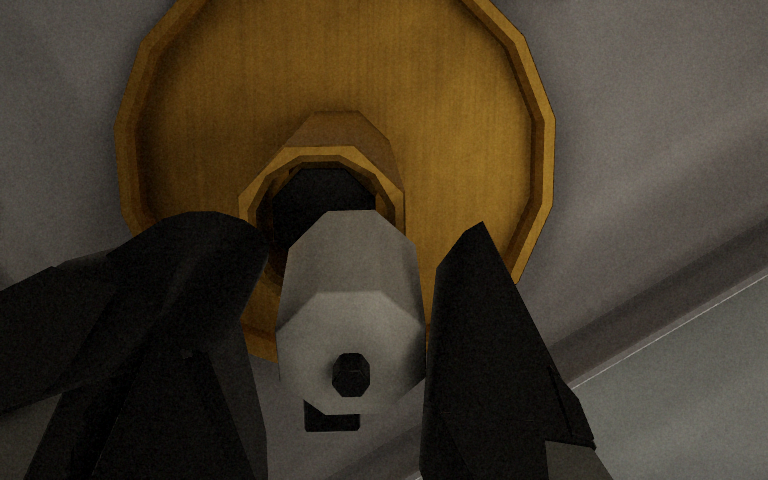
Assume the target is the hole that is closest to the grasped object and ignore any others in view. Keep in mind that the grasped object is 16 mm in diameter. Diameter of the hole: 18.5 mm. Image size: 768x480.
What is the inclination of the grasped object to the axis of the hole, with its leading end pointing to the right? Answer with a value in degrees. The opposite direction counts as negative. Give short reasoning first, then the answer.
Leading end at (353, 258)
20 mm back along its center line: (351, 345)
If it were straight, that would be at (351, 304)
The difference has a component of 0.2 px to the right
At about 9.23 px/mm, that's 0.2 / 9.23 = 0.0 mm
Its back end leans asin(0.0 / 20) = 0° that way
So: 0

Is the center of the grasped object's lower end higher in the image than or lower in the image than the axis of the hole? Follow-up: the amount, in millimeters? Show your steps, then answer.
Leading end at (353, 258), hole at (322, 228)
Gap along the axis ≈ 5.3 mm
Pushed straight in, it lands at (354, 248)
Its miss has a component of 20.8 px toward the bottom of the picture
Scale that way ≈ 7.07 px/mm
Offset = 20.8 / 7.07 = 2.9 mm
So: Lower, 2.9 mm

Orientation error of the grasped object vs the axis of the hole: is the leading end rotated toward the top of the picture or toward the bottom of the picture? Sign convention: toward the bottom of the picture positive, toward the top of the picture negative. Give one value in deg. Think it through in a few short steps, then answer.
Leading end at (353, 258)
20 mm back along its center line: (351, 345)
If it were straight, that would be at (351, 304)
The difference has a component of 43.0 px toward the bottom of the picture
At about 8.77 px/mm, that's 43.0 / 8.77 = 4.9 mm
Its back end leans asin(4.9 / 20) = 14° that way, so its leading end points toward the top of the picture
So: -14
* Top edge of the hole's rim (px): (320, 157)
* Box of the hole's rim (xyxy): [251, 159, 391, 295]
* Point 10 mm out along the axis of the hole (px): (317, 245)
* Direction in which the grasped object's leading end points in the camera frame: [-0.02, -0.46, 0.89]
